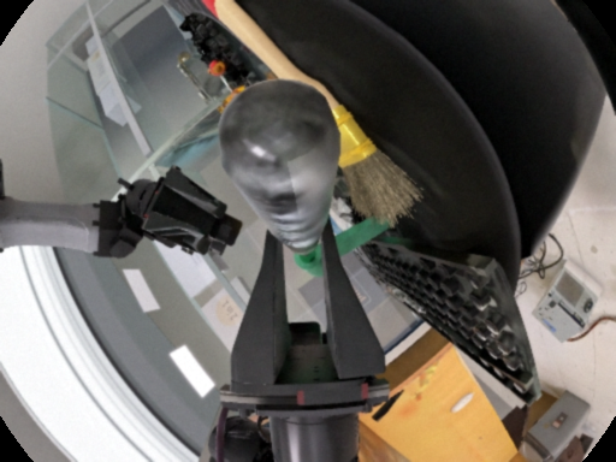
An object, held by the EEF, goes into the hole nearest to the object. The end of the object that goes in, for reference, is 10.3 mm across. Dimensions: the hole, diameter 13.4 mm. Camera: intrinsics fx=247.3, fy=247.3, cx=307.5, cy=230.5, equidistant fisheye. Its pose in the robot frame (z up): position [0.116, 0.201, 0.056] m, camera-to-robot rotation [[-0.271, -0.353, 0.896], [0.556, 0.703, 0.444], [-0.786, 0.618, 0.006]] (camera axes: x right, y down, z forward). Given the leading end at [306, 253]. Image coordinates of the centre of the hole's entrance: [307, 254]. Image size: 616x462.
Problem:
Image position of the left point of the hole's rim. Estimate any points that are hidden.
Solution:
[299, 255]

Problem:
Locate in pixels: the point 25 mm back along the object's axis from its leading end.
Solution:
[304, 247]

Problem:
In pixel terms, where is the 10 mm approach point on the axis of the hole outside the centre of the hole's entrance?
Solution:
[303, 251]

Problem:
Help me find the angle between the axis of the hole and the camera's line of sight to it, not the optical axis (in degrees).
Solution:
22

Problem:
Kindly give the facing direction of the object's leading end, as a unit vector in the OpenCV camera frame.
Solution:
[0.03, 0.25, 0.97]

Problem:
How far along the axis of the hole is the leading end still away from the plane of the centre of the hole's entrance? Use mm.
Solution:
5 mm

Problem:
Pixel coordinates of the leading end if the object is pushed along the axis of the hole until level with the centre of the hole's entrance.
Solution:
[307, 255]

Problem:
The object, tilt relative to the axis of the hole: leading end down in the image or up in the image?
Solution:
up

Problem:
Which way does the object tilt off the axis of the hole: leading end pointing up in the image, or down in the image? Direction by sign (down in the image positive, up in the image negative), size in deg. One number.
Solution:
-6

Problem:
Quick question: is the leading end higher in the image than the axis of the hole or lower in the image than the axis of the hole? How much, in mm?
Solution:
0 mm

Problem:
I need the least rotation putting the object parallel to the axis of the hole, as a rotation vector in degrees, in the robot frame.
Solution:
[-6, 5, 13]

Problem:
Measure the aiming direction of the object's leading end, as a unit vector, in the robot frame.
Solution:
[0.77, 0.62, 0.13]

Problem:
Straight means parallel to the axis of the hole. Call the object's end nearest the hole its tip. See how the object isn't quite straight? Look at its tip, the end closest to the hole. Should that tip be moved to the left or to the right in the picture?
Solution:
Right

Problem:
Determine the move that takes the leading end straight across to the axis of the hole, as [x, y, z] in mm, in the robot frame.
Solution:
[0.1, -0.1, 0.0]

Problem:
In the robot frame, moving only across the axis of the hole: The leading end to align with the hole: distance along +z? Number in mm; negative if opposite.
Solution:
0
